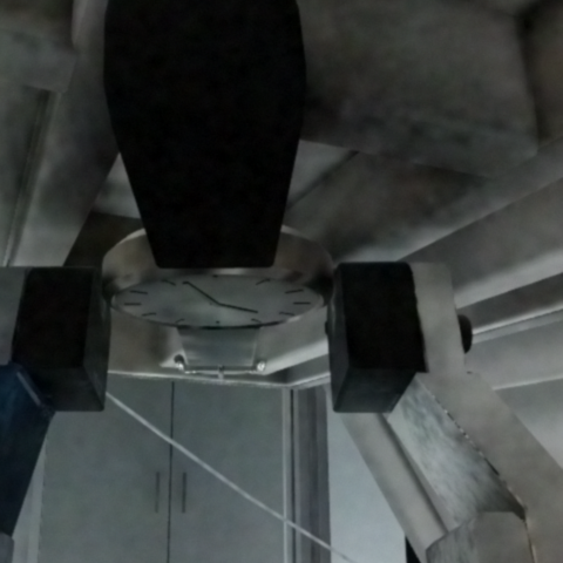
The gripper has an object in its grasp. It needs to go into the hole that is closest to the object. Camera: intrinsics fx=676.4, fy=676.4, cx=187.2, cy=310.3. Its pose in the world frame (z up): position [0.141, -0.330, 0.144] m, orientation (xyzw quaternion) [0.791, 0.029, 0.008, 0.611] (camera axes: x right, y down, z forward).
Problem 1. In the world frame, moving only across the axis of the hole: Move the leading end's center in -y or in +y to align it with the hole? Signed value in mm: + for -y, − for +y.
3.5

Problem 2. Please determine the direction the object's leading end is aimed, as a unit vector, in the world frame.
[-0.01, 0.00, -1.00]

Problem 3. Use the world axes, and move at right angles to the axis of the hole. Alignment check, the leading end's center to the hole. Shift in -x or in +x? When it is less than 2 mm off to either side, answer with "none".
none

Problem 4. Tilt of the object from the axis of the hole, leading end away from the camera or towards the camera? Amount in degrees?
Towards, 0.2 deg

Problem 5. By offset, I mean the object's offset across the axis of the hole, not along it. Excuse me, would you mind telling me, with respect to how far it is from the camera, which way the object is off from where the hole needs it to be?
Too near the camera

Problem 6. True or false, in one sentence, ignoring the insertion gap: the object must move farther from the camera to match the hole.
True, it must move farther from the camera.

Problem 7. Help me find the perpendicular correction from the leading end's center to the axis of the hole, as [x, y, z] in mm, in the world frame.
[0.8, -3.5, 0.0]

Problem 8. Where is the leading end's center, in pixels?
(216, 255)

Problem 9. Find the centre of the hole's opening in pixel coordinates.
(219, 246)

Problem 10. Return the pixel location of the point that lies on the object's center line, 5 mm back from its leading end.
(216, 286)

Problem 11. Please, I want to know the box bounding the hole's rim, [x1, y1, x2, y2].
[51, 111, 487, 310]

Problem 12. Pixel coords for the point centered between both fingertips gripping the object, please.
(216, 282)

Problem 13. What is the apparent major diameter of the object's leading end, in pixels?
221 px

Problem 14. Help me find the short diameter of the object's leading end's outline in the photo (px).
73 px

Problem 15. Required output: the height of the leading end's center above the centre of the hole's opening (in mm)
2.9 mm

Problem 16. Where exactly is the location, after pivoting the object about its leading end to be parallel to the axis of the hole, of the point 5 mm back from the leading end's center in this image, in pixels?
(216, 286)

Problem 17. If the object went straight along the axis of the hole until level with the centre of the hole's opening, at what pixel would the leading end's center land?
(217, 237)
